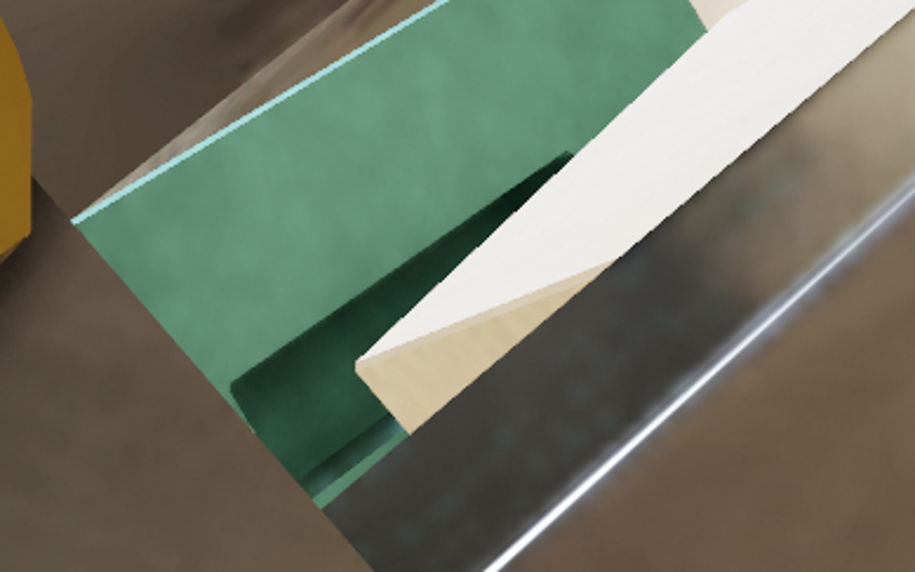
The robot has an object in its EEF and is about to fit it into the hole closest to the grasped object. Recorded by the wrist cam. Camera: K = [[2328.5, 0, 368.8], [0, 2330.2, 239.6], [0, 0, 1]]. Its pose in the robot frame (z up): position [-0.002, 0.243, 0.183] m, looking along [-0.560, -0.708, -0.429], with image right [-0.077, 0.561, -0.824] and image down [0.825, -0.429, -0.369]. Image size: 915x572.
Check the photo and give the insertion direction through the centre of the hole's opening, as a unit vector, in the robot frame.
[-0.19, -0.98, 0.00]
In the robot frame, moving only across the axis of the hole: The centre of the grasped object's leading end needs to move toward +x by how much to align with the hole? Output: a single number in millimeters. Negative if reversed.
-1.5
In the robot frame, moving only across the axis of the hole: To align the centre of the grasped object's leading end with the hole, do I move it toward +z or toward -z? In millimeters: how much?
-z, 4.2 mm
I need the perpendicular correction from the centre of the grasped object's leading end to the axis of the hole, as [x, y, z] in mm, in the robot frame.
[-1.5, 0.3, -4.2]
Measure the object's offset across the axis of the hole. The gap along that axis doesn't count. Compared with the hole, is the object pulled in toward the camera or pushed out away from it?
Pulled in
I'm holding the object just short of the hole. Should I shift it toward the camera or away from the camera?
I should shift it away from the camera.
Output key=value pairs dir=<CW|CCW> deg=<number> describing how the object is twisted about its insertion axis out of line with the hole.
dir=CCW deg=8.6
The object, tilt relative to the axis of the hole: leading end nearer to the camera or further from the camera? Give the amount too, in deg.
further, 14.2 degrees
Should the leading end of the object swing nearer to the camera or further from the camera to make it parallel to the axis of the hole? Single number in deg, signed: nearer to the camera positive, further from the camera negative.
14.2
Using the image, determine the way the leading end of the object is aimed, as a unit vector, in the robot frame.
[-0.34, -0.92, -0.18]
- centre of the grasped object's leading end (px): (593, 234)
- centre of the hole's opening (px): (443, 316)
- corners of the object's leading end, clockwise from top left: (349, 367), (729, 10), (814, 114), (444, 479)
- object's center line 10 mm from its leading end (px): (638, 215)
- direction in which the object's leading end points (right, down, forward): [-0.34, 0.18, 0.92]
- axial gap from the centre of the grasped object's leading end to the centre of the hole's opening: 32.9 mm
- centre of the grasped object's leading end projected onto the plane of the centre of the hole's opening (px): (410, 314)
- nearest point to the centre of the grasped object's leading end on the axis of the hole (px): (628, 237)
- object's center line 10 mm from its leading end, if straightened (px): (657, 206)
